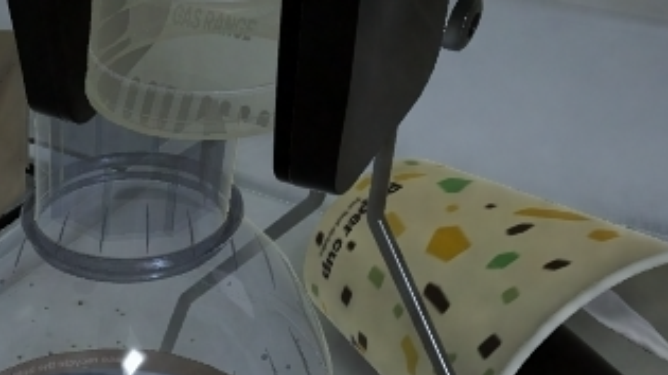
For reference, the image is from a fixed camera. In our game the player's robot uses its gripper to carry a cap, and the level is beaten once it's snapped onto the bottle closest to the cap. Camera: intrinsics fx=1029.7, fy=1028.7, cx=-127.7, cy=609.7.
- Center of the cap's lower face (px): [209, 81]
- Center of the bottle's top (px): [135, 123]
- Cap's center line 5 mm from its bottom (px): [214, 34]
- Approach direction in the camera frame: [0.13, 0.64, 0.76]
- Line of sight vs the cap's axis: 66°
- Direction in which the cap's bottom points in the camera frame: [0.12, 0.63, 0.76]
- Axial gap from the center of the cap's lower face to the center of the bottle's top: 6.9 mm
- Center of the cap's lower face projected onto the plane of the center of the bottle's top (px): [201, 140]
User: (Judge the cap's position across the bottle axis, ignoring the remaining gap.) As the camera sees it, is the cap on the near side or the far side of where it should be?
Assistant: the near side
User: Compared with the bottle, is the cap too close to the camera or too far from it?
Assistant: Too close
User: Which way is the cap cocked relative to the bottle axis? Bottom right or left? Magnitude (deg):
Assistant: 0°
